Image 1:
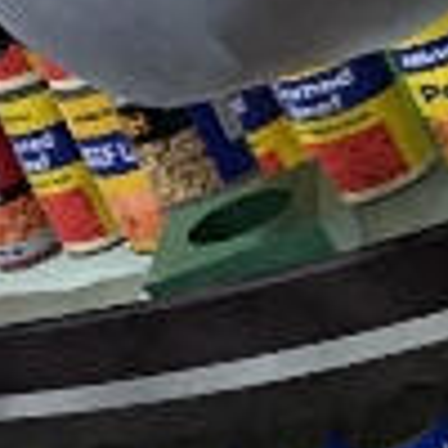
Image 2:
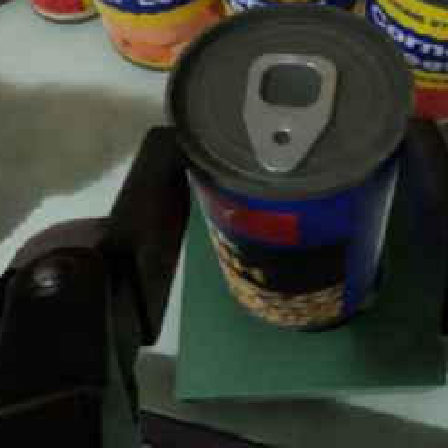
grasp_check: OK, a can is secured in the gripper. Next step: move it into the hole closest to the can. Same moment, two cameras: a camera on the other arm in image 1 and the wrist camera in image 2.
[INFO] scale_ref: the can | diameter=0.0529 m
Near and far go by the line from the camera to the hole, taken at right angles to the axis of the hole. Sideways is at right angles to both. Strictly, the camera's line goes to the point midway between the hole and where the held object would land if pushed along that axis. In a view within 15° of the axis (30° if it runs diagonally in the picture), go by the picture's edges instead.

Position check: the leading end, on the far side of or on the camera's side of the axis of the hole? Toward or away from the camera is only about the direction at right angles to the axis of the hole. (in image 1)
Camera's side

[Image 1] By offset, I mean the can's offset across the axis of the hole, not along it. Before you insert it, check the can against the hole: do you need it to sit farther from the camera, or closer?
Farther

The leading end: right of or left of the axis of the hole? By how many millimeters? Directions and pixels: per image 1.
4.9 mm left

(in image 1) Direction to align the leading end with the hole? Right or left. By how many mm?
4.9 mm right

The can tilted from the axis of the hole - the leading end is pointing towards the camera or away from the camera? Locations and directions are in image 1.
Towards
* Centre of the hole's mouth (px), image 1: [239, 215]
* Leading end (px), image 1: [213, 190]
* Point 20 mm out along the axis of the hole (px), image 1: [216, 174]
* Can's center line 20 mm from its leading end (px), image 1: [191, 146]
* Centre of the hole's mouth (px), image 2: [312, 248]
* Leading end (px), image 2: [300, 247]
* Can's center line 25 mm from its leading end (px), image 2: [297, 211]
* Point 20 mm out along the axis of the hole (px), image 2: [312, 230]
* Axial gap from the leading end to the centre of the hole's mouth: 15.1 mm
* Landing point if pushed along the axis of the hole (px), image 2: [300, 259]
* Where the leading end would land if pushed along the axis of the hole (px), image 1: [231, 221]

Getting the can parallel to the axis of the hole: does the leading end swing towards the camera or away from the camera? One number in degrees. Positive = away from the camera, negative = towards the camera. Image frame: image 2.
8
